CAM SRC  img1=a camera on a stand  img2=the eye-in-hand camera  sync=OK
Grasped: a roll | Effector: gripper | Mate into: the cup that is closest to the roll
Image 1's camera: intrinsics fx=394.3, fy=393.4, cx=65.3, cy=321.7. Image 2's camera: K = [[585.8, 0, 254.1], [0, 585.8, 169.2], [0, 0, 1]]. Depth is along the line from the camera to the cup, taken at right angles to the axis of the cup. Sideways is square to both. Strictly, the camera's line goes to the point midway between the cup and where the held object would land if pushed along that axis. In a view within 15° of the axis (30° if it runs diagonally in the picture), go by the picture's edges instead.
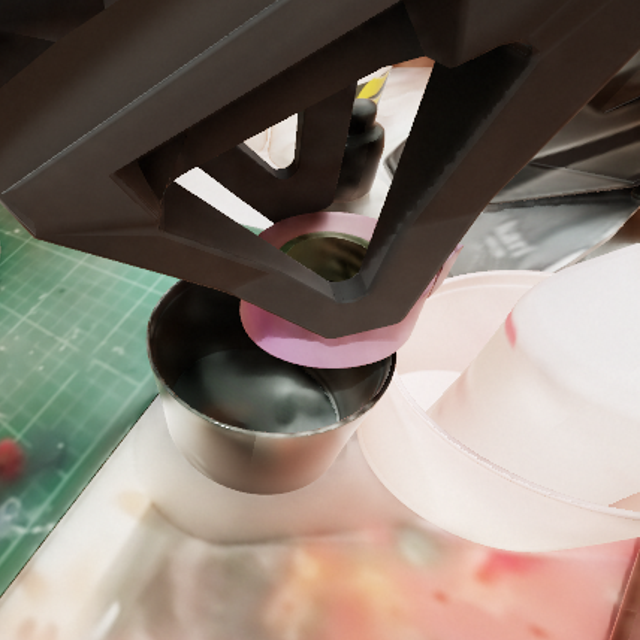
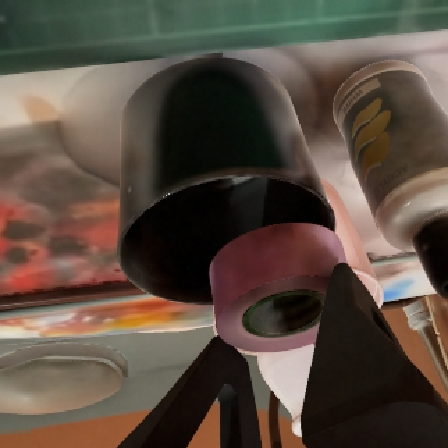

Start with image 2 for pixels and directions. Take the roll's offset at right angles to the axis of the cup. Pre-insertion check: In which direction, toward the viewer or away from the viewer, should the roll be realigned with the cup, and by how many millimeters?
Toward the viewer, 12 mm
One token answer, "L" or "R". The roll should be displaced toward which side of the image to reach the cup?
L
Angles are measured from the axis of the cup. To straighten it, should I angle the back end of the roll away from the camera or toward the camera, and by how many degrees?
Away from the camera, 1.9 degrees
